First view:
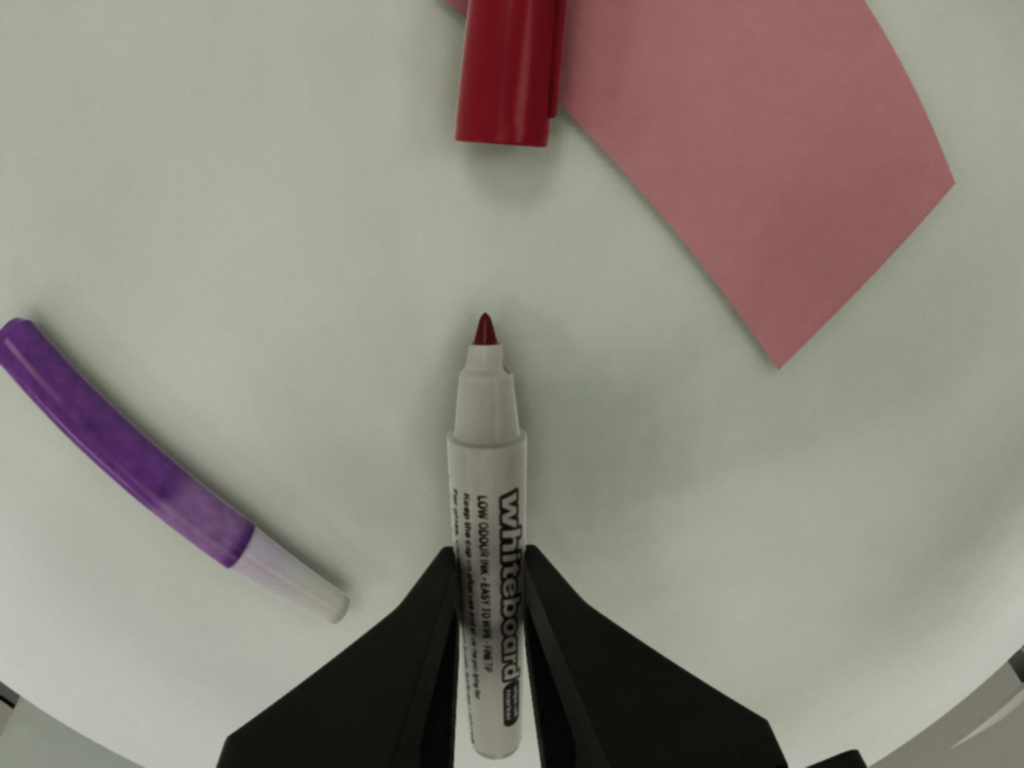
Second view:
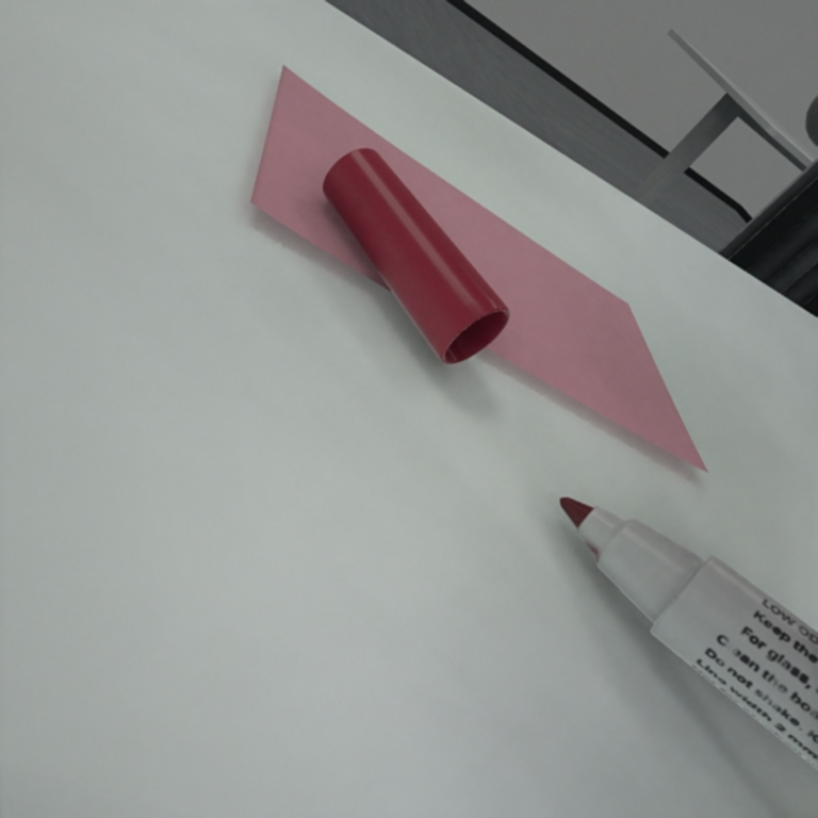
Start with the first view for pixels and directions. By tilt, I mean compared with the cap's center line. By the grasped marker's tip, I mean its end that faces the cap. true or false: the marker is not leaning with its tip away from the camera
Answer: false
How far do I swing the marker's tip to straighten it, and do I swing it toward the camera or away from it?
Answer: 14.9°, toward the camera
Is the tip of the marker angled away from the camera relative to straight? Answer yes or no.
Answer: yes
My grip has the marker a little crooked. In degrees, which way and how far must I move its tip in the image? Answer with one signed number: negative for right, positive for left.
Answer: -4.3°
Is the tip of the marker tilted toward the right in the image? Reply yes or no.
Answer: no
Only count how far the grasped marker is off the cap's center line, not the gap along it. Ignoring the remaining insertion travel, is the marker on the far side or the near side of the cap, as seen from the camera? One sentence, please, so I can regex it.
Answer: It is on the far side.
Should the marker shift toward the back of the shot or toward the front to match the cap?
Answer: Toward the front
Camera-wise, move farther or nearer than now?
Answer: Nearer
